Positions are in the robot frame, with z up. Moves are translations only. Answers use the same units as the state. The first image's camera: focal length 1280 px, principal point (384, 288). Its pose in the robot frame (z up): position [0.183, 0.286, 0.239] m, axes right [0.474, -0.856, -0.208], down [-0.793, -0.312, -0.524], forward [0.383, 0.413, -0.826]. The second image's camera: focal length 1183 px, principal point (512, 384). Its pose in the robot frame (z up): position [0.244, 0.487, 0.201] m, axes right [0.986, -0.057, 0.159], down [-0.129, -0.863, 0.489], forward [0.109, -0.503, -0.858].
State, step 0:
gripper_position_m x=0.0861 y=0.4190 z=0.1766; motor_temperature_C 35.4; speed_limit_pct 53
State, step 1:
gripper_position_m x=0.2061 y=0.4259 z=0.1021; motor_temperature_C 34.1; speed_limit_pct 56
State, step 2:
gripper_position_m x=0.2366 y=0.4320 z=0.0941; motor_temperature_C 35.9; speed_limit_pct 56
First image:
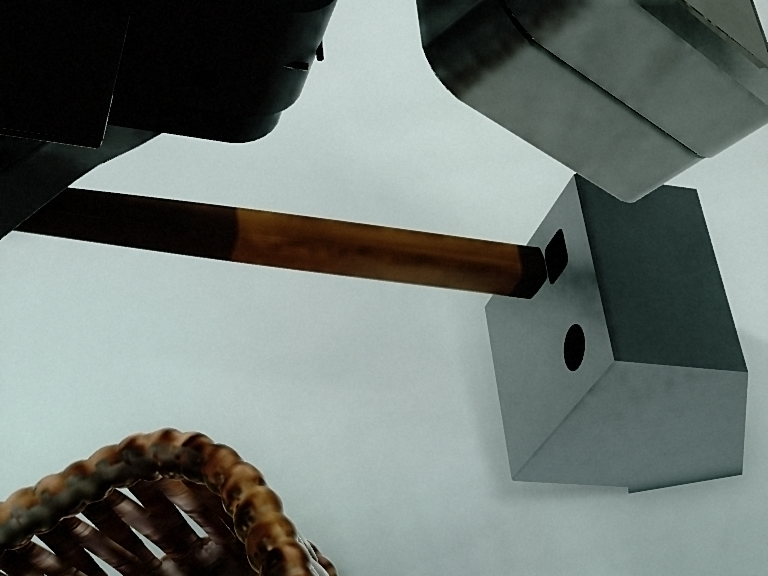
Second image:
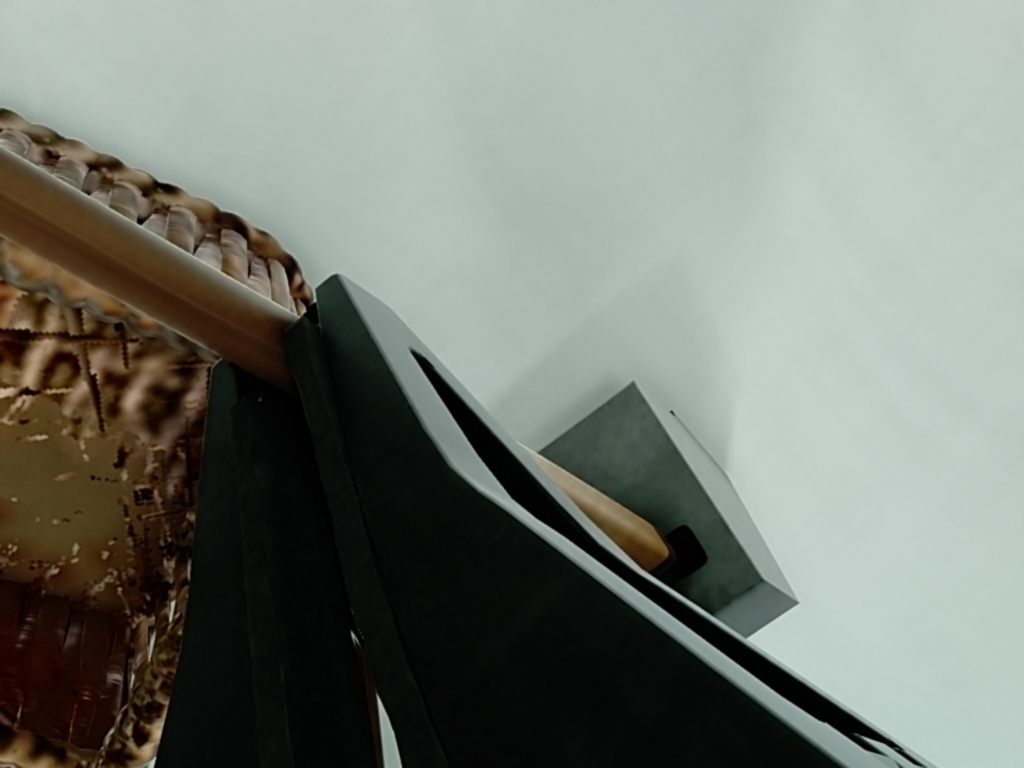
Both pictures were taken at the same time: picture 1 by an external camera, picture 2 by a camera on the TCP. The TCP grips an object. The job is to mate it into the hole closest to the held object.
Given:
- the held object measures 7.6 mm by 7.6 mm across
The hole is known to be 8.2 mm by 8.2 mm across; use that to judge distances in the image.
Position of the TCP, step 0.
x=0.0861 y=0.4190 z=0.1766
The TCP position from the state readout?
x=0.2366 y=0.4320 z=0.0941
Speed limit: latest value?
56%
